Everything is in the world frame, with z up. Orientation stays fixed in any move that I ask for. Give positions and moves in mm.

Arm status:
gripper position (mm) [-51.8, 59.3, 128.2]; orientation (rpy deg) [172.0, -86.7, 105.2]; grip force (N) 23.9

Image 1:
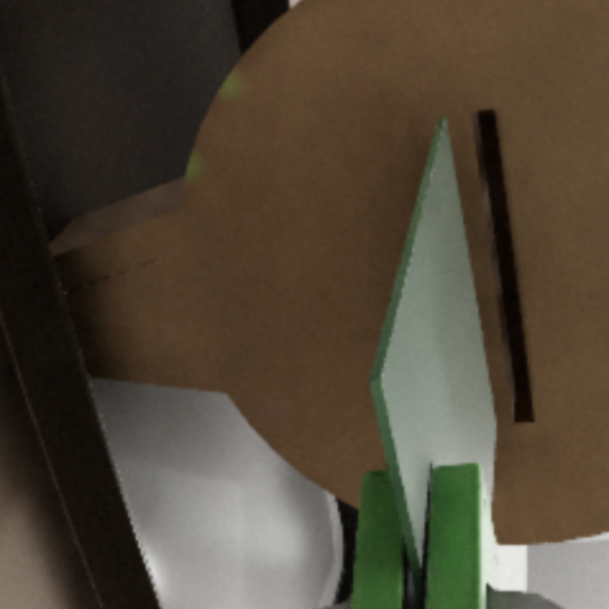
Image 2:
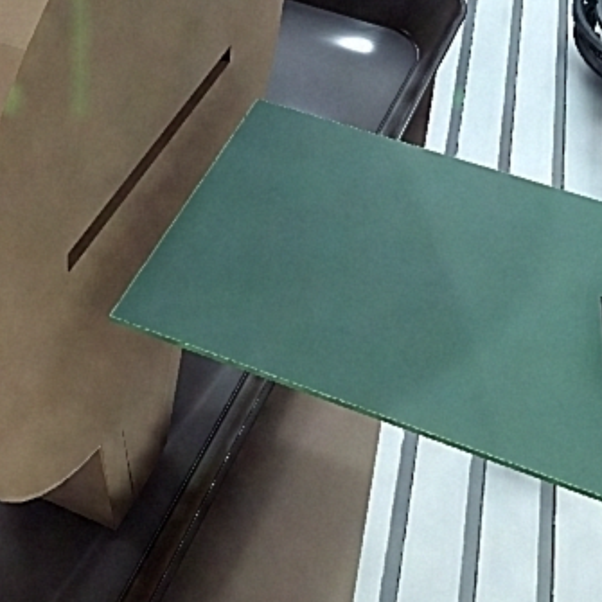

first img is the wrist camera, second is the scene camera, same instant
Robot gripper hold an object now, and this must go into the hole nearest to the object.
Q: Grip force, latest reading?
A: 23.9 N
